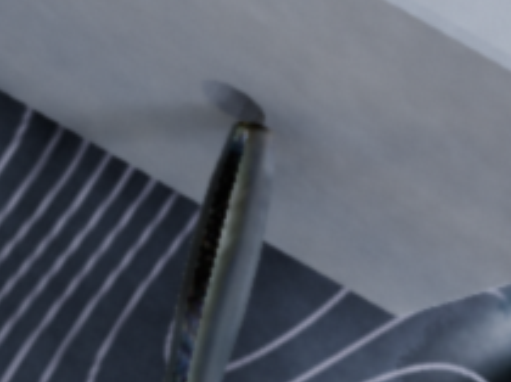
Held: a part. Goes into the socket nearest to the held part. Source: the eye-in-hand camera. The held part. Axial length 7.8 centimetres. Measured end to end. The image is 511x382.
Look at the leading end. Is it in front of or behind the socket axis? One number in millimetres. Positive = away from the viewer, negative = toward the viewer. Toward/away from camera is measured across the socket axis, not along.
-1.0
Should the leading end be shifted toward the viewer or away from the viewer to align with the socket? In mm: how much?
1.0 mm away
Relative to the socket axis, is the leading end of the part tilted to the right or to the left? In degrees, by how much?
14 degrees left
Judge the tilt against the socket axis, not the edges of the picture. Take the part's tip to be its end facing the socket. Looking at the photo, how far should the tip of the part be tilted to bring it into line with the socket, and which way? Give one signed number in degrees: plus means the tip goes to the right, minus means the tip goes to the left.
14°
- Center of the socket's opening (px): (232,102)
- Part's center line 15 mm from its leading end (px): (219,266)
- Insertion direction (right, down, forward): [0.49, -0.85, 0.17]
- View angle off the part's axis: 68 degrees
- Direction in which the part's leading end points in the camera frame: [0.25, -0.94, 0.22]
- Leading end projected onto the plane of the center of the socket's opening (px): (263,116)
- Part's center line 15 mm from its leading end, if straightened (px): (183,253)
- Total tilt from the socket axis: 15 degrees
